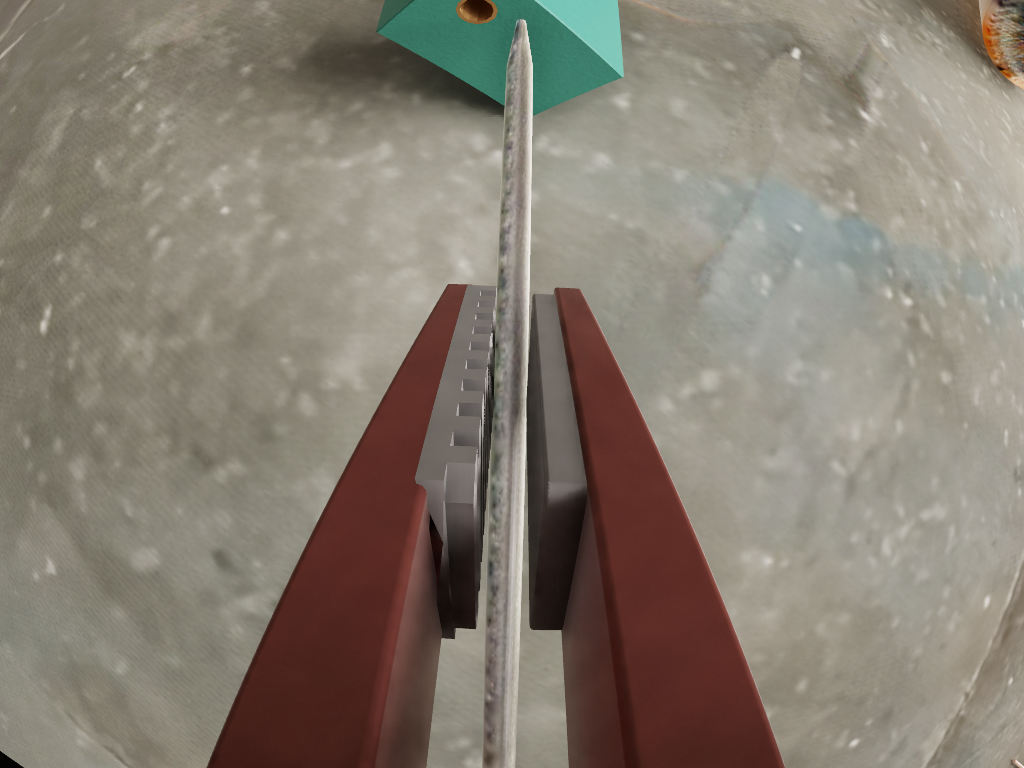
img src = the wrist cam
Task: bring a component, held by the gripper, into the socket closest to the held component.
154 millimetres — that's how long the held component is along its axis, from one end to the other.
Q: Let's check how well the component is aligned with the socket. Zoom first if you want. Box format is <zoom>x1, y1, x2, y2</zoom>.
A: <zoom>440, 0, 620, 180</zoom>
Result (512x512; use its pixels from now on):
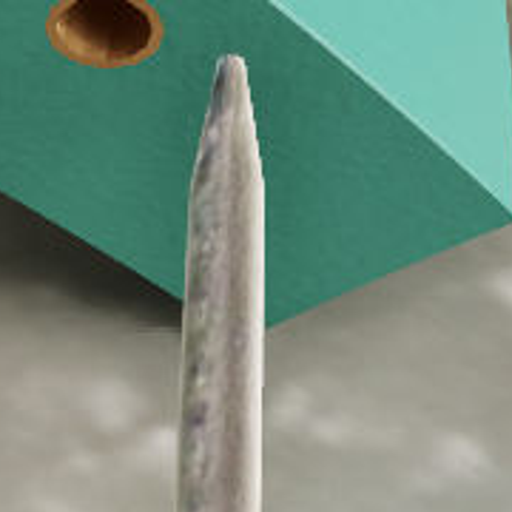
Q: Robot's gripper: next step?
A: Move the component 10 mm left and 3 mm farther from the camera. Then slide it straight in.
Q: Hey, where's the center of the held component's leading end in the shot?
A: [231, 63]
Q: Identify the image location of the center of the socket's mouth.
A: [104, 29]
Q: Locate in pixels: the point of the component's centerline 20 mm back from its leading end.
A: [225, 250]
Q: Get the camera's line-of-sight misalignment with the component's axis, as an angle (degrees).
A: 42
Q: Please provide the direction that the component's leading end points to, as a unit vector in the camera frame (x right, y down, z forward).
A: [0.03, -0.99, 0.14]
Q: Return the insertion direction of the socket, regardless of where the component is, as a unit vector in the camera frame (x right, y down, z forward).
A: [0.05, -0.99, 0.11]
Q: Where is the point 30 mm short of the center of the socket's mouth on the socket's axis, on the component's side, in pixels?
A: [67, 313]
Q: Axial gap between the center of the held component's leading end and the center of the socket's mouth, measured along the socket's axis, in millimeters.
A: 6 mm
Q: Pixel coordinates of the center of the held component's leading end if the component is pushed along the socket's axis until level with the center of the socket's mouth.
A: [234, 14]
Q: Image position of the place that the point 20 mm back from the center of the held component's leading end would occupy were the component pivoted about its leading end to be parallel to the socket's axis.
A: [218, 256]
